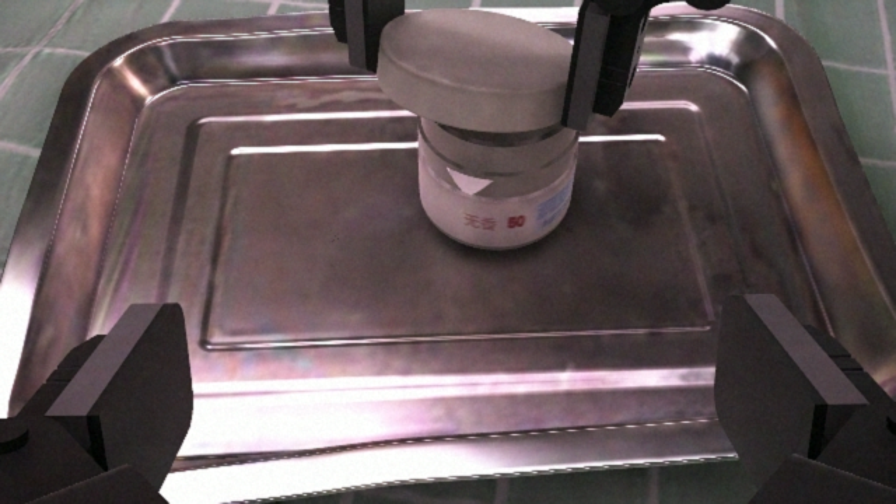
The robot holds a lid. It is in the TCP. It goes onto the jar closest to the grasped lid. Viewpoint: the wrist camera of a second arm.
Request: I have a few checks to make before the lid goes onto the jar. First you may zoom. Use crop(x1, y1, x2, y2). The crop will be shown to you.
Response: crop(190, 0, 620, 430)
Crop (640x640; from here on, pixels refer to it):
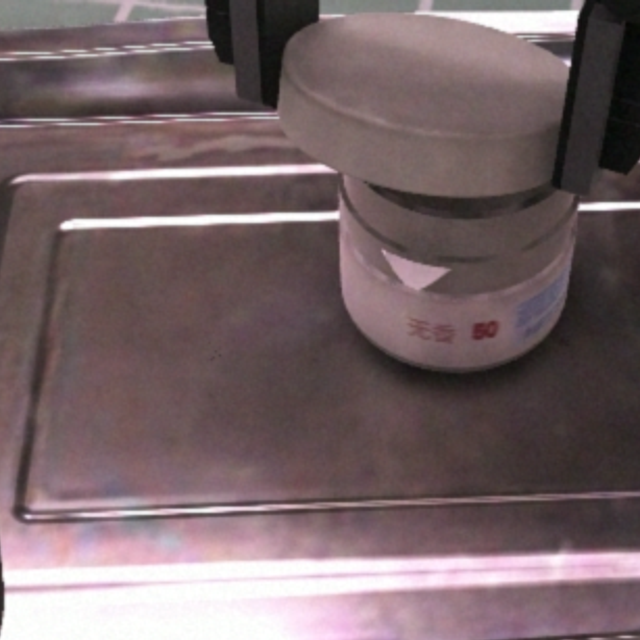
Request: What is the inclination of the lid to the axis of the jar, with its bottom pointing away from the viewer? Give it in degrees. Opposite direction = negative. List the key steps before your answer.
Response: Bottom at (425, 127)
10 mm back along its center line: (433, 75)
If it were straight, that would be at (426, 84)
The difference has a component of 11.6 px away from the viewer
At about 3.78 px/mm, that's 11.6 / 3.78 = 3.1 mm
Its rear end leans asin(3.1 / 10) = 18° that way, so its bottom points toward the viewer
Answer: -18
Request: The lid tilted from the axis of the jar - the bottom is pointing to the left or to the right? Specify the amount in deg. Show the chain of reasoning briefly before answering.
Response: Bottom at (425, 127)
10 mm back along its center line: (433, 75)
If it were straight, that would be at (426, 84)
The difference has a component of 6.2 px to the right
At about 5.73 px/mm, that's 6.2 / 5.73 = 1.1 mm
Its rear end leans asin(1.1 / 10) = 6° that way, so its bottom points to the left
Answer: left, 6°
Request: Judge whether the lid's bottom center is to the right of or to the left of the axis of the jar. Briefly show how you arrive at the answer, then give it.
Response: Bottom at (425, 127), jar at (462, 132)
Gap along the axis ≈ 11.0 mm
Pushed straight on, it lands at (424, 172)
Its miss has a component of 36.4 px to the left
Scale that way ≈ 5.32 px/mm
Offset = 36.4 / 5.32 = 6.8 mm
Answer: left
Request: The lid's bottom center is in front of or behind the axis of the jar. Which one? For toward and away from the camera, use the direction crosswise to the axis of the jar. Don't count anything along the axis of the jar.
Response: in front
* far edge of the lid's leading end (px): (424, 70)
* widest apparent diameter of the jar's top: 243 px
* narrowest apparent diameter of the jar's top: 165 px
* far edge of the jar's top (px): (464, 54)
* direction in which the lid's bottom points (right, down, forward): [-0.12, 0.82, 0.57]
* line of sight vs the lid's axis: 66°
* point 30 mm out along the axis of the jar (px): (469, 2)
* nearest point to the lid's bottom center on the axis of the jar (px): (464, 87)
